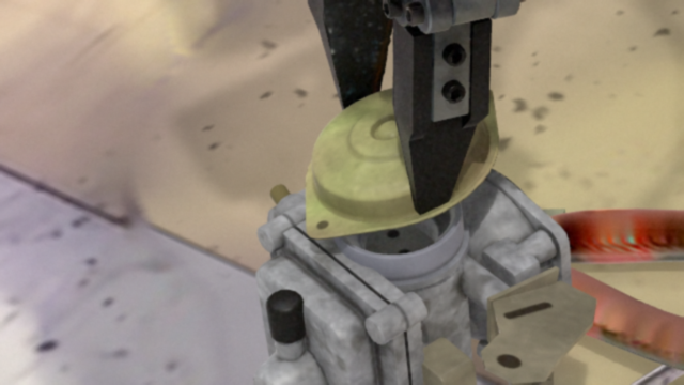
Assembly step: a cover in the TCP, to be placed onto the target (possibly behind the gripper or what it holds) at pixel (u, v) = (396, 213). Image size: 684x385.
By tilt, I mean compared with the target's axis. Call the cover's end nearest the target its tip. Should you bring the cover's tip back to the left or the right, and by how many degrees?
The left, 11°
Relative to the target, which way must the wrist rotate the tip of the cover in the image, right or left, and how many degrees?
Left, 11 degrees
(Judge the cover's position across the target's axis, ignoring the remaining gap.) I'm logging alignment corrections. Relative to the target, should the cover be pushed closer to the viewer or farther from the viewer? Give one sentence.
It should be pushed closer to the viewer.
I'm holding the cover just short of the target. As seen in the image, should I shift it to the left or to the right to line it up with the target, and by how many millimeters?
To the left, 2.7 mm
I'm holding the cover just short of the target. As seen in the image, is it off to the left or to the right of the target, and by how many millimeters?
To the right, 2.7 mm
